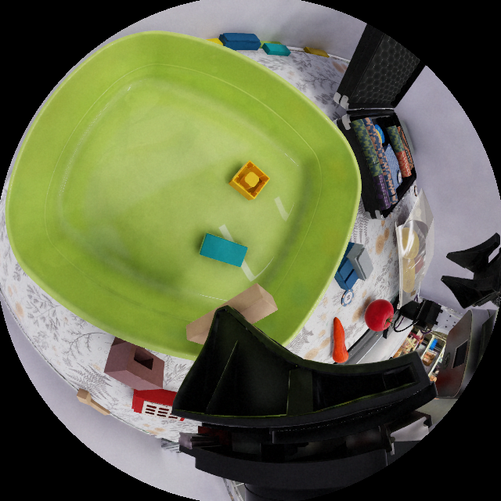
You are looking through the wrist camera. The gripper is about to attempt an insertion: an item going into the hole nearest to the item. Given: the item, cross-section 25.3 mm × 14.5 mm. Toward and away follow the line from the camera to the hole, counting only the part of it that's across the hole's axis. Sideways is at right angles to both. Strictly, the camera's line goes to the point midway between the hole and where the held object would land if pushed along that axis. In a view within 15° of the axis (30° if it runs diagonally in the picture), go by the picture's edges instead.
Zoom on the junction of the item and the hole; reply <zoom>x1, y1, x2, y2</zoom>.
<zoom>80, 190, 330, 440</zoom>
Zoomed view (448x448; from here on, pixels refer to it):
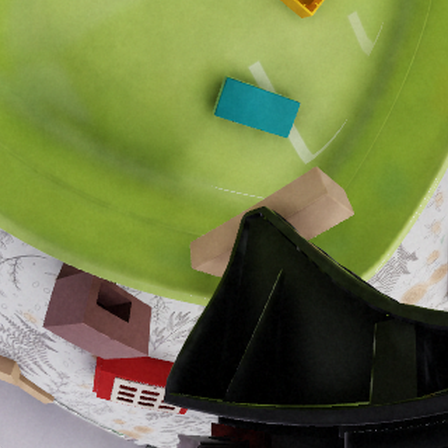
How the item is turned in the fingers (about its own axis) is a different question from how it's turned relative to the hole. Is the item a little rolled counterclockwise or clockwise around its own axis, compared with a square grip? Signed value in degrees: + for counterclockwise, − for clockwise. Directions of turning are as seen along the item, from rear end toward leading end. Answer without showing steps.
10
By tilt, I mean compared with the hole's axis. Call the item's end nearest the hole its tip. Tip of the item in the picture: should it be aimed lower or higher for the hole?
higher
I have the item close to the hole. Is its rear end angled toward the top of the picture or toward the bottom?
Top
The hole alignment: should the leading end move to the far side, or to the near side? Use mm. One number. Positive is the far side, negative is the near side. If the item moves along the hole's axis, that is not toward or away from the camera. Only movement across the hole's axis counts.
4
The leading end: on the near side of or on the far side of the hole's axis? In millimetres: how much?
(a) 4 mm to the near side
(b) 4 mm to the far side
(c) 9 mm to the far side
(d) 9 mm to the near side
a
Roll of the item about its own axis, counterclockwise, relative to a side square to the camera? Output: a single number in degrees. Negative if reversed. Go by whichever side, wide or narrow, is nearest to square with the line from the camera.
-33
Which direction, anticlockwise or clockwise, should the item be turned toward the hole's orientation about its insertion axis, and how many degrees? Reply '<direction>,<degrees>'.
clockwise,11
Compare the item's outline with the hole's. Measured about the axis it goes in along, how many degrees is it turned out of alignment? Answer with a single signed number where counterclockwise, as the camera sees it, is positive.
+11 degrees
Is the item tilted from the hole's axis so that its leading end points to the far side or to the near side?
far side
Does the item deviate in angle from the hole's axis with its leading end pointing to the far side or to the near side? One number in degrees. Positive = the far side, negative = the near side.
11
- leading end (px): (209, 262)
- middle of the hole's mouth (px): (114, 302)
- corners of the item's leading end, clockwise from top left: (188, 242), (225, 255), (228, 280), (190, 268)
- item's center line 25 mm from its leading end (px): (245, 243)
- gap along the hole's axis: 80 mm
